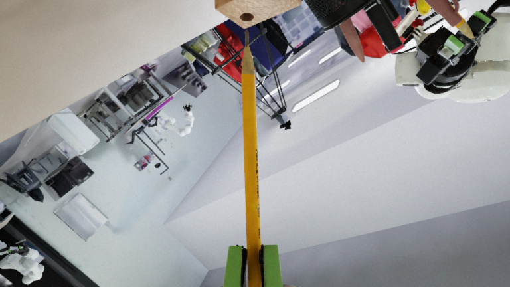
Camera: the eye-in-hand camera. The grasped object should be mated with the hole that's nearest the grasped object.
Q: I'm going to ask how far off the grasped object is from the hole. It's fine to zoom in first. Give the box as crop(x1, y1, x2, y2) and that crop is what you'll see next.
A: crop(170, 0, 270, 100)
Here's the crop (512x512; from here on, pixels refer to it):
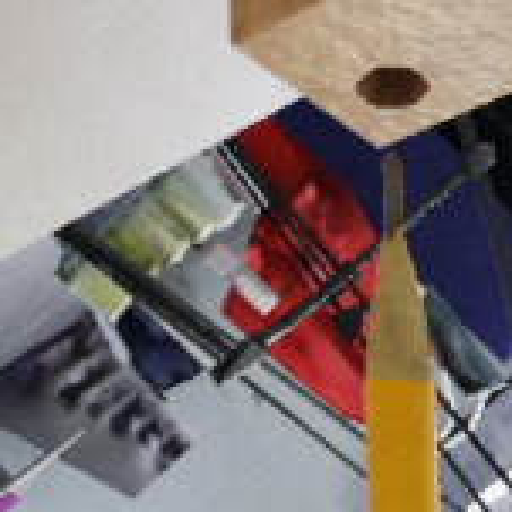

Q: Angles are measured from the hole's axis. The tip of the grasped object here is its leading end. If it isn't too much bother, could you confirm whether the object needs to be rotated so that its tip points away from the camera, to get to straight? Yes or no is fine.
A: Yes

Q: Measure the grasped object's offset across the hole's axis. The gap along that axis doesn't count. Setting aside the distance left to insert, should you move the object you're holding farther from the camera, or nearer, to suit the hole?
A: Farther

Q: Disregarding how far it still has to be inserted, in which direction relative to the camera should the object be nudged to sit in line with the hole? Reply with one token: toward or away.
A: away
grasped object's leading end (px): (391, 151)
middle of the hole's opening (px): (392, 87)
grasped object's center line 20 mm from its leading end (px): (397, 332)
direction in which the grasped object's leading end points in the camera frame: [-0.03, -1.00, 0.08]
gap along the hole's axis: 8.5 mm
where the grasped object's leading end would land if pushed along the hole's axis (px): (388, 79)
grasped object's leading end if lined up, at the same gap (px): (395, 159)
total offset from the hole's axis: 1.7 mm
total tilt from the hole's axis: 5°
